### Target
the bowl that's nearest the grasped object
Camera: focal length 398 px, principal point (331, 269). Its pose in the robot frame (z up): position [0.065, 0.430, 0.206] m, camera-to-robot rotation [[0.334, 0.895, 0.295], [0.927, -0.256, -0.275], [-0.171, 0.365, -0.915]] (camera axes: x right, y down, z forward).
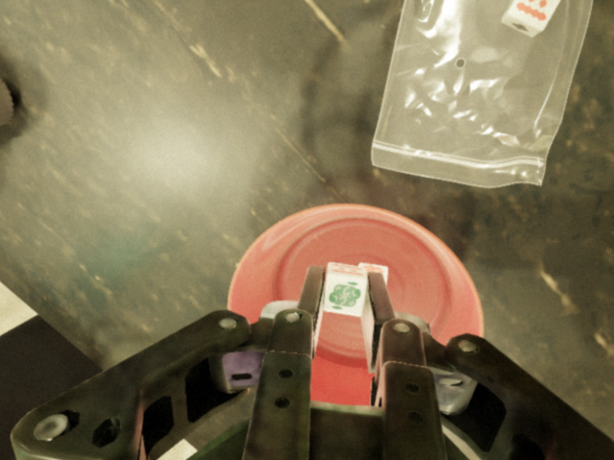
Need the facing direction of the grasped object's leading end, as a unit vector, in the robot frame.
[0.04, -0.18, -0.98]
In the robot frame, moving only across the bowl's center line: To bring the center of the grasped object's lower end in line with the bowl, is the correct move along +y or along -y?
-y
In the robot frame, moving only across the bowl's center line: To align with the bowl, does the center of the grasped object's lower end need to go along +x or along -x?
+x
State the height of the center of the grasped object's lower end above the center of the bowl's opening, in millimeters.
7.8 mm
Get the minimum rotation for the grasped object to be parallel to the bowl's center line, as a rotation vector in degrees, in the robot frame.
[10, 2, 0]
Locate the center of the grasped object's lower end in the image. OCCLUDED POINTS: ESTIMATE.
(344, 282)
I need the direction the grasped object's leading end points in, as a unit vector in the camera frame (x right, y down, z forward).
[0.02, -0.28, 0.96]
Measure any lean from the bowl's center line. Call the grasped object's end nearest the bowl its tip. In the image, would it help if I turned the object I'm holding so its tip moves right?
Yes
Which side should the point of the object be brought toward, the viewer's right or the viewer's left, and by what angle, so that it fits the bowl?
The viewer's right, 7°
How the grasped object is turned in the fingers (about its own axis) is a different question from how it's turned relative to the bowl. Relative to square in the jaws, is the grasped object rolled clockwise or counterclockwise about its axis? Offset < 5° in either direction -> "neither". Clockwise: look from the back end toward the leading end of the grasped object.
neither
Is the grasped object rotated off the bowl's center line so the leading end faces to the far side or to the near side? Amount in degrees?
Far side, 8°
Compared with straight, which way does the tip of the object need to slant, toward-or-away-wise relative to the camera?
Toward the camera
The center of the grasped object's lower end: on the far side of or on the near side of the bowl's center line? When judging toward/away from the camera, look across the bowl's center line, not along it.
Near side
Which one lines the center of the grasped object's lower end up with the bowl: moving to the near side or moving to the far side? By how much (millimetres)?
Far side, 27.4 mm
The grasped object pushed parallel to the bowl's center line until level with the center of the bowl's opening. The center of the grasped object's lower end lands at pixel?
(347, 275)
